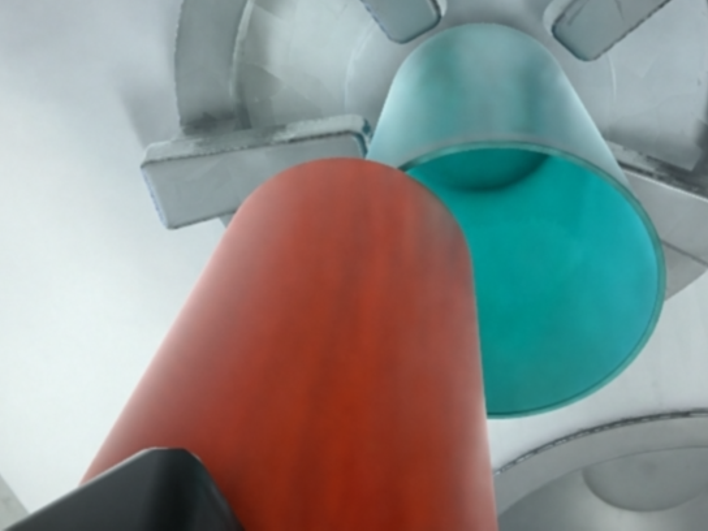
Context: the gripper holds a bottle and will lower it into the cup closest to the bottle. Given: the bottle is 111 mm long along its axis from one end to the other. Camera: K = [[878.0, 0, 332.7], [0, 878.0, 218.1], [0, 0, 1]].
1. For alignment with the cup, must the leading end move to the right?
Yes
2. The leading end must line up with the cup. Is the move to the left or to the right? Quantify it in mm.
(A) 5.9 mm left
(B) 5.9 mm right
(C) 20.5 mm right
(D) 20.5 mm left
C
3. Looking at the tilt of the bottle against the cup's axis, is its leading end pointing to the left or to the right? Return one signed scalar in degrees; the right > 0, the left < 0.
-1
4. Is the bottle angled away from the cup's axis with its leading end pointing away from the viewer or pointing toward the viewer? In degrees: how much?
8 degrees away
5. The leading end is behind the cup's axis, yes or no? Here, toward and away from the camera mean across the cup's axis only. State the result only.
No
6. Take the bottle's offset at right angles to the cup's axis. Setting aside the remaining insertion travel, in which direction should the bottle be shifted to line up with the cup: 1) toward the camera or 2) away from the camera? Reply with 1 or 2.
2
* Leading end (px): [345, 278]
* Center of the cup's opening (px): [492, 293]
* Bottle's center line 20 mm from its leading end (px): [330, 353]
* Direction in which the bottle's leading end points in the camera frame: [0.10, -0.37, 0.92]
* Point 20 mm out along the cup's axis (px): [499, 385]
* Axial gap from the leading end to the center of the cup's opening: 6.5 mm
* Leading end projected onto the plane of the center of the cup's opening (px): [349, 252]
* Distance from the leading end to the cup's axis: 21.2 mm
